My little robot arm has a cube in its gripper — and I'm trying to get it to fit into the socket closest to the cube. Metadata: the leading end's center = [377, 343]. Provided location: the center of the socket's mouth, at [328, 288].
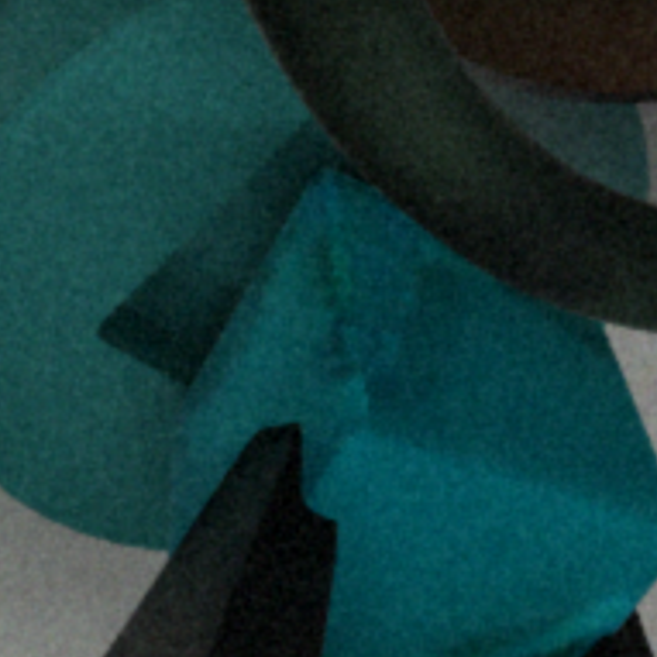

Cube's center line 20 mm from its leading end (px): [403, 463]
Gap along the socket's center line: 9.0 mm
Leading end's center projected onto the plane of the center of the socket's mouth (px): [356, 296]
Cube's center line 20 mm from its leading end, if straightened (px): [433, 467]
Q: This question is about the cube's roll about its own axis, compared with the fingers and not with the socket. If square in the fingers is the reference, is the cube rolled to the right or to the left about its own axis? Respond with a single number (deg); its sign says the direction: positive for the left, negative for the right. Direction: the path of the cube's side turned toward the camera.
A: 6.2
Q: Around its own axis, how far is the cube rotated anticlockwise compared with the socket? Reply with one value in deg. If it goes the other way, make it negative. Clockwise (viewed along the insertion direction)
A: 17.9
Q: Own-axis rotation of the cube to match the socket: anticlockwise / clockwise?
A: Clockwise
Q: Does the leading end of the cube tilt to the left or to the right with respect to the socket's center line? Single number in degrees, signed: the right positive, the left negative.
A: 7.8
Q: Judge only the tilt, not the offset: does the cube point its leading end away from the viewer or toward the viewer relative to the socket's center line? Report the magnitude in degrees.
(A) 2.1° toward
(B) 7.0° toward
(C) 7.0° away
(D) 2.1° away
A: C
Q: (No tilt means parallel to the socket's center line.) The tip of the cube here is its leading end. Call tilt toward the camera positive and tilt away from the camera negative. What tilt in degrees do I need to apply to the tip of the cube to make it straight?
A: +7.0°
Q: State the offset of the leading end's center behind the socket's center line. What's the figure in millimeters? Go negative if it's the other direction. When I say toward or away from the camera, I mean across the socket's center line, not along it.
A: 3.5
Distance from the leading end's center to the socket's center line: 4.5 mm
